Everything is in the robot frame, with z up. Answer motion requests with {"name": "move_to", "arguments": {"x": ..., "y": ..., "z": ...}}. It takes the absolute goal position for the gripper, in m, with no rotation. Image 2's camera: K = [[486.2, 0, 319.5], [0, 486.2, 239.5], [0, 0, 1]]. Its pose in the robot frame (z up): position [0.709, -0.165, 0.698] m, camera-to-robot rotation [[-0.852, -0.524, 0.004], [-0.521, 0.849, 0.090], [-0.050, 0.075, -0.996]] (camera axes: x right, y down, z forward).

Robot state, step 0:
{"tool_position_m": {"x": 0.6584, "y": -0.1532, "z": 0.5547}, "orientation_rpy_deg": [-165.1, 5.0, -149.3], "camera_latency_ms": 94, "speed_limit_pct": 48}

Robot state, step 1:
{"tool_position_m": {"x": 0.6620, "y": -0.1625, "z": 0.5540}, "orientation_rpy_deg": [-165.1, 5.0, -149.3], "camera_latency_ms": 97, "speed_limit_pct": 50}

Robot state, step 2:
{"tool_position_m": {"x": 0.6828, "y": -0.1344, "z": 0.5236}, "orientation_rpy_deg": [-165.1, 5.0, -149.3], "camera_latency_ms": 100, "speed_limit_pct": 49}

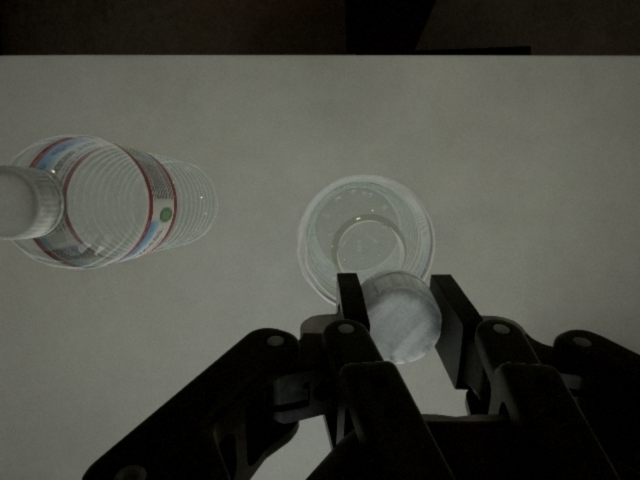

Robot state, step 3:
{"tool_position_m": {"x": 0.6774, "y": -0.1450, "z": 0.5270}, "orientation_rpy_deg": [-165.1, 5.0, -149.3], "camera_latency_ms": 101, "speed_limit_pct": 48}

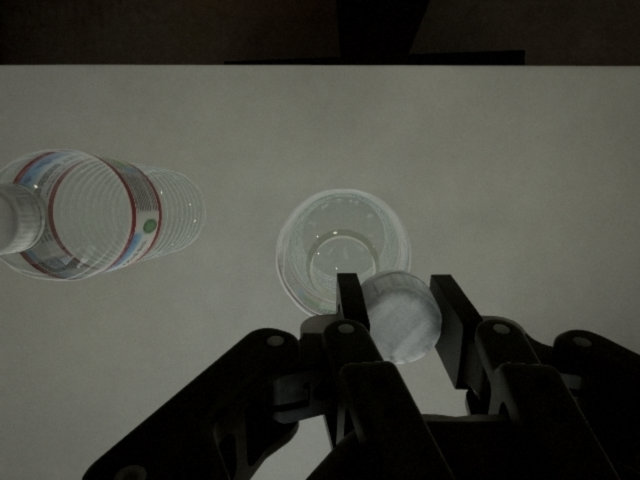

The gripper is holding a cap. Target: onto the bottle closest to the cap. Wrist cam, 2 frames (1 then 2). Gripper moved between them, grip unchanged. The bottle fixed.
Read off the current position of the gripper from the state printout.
{"x": 0.6774, "y": -0.1450, "z": 0.5270}
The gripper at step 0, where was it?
{"x": 0.6584, "y": -0.1532, "z": 0.5547}
